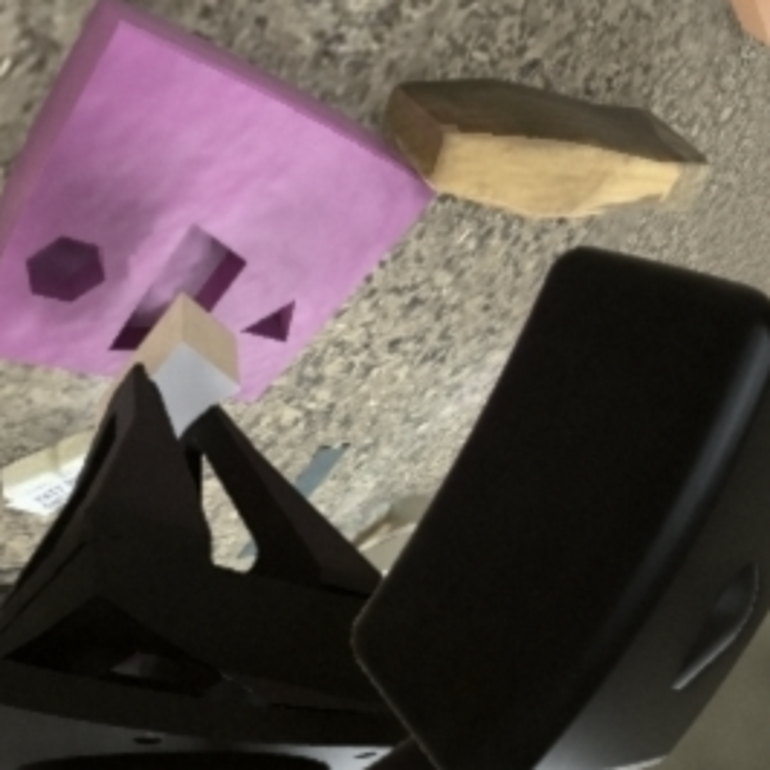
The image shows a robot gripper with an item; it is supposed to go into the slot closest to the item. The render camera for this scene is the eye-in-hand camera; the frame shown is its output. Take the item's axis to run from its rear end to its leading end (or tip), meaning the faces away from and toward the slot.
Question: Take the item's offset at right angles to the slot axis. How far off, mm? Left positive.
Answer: 9.7 mm
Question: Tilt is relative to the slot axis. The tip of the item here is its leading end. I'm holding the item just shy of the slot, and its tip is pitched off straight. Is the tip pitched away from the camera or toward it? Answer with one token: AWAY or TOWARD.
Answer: AWAY
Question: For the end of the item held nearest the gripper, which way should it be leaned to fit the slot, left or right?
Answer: right
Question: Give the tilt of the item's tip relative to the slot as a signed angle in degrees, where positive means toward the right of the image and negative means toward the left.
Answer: +14°
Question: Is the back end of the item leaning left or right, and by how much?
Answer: Left, 14°
